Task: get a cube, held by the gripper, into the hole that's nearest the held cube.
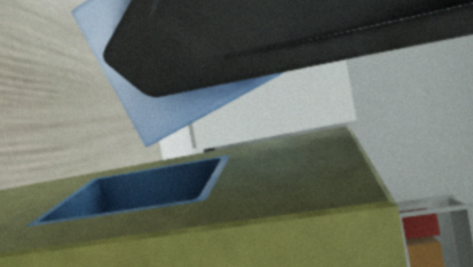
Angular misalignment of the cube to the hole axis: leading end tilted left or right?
right
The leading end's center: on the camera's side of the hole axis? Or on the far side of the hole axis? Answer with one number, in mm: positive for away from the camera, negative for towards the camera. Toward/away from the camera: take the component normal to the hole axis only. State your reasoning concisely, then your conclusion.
Leading end at [220, 106], hole at [137, 187]
Gap along the axis ≈ 12.0 mm
Pushed straight in, it lands at [232, 162]
Its miss has a component of 2.5 px away from the camera
Scale that way ≈ 1.02 px/mm
Offset = 2.5 / 1.02 = 2.5 mm
So: 2.5
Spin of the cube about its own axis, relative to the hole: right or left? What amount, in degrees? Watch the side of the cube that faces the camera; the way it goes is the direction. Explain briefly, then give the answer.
Across its leading end, its midline runs from [155, 141] to [290, 68]
Matched to the hole, that would run from [157, 139] to [291, 68]
So it's rolled about 8° right
So: 8° right
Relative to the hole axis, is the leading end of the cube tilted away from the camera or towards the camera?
towards
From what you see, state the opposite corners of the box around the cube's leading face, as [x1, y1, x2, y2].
[143, 65, 301, 149]
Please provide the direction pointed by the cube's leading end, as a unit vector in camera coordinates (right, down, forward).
[0.48, 0.88, 0.06]
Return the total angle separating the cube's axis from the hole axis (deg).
16
